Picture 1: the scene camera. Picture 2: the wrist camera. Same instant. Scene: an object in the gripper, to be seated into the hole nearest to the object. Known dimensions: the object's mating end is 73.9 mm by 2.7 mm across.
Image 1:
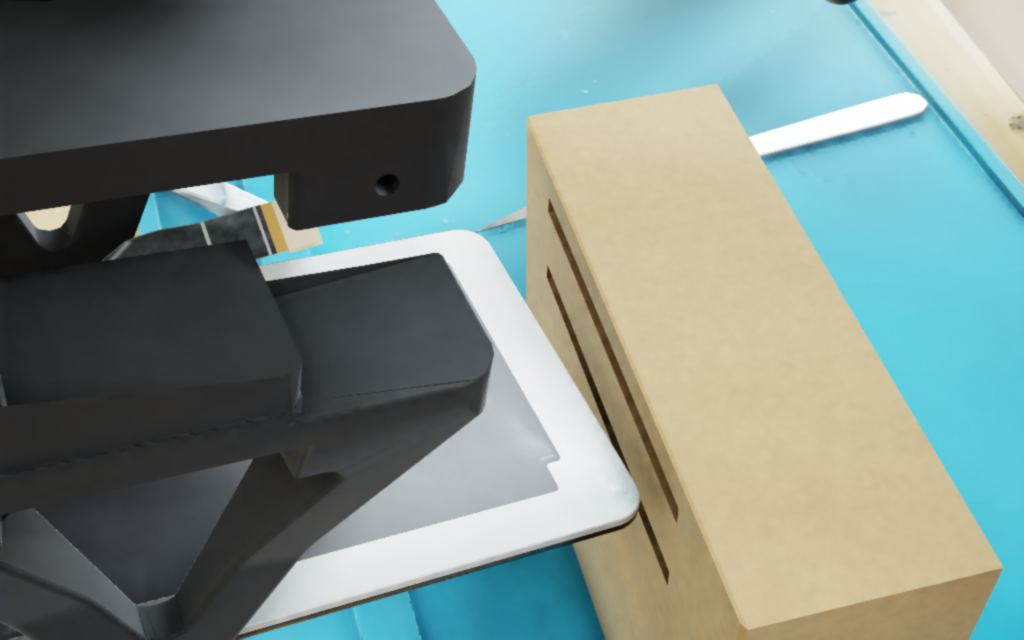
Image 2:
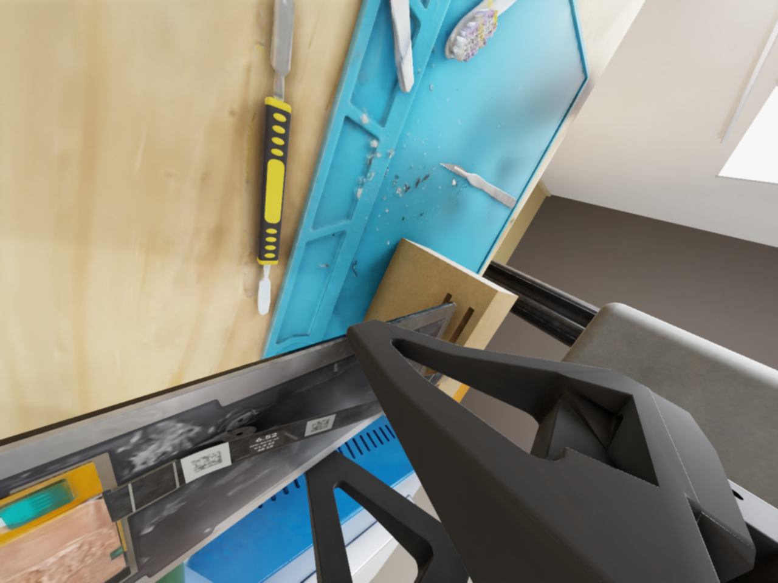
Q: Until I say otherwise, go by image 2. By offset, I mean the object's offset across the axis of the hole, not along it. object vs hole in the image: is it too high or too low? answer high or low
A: high

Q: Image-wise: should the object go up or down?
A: Down

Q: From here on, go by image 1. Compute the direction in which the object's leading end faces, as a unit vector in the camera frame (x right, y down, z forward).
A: [0.91, -0.20, 0.37]

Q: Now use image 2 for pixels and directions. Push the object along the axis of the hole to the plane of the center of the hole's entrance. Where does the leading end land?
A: (440, 348)

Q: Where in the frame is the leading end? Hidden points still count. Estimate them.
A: (434, 349)

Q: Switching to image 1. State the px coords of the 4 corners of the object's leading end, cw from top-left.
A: (484, 232), (647, 500), (644, 510), (483, 242)

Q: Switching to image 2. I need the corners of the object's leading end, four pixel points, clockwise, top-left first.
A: (453, 303), (457, 305), (417, 387), (414, 385)

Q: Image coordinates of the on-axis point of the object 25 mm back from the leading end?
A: (412, 361)

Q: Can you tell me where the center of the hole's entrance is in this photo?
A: (443, 355)

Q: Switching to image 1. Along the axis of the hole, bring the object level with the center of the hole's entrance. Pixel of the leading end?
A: (600, 350)

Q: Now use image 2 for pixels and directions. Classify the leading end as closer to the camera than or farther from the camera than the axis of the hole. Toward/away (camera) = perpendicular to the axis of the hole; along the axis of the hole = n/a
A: farther

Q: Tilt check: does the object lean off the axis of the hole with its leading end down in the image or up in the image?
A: up

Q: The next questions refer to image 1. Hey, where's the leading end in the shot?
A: (557, 359)

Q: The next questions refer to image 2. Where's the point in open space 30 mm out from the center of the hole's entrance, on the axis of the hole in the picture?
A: (417, 360)

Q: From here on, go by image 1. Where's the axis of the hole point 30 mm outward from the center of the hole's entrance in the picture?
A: (440, 377)

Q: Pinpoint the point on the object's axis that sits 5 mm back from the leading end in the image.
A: (532, 365)

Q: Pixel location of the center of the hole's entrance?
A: (606, 344)
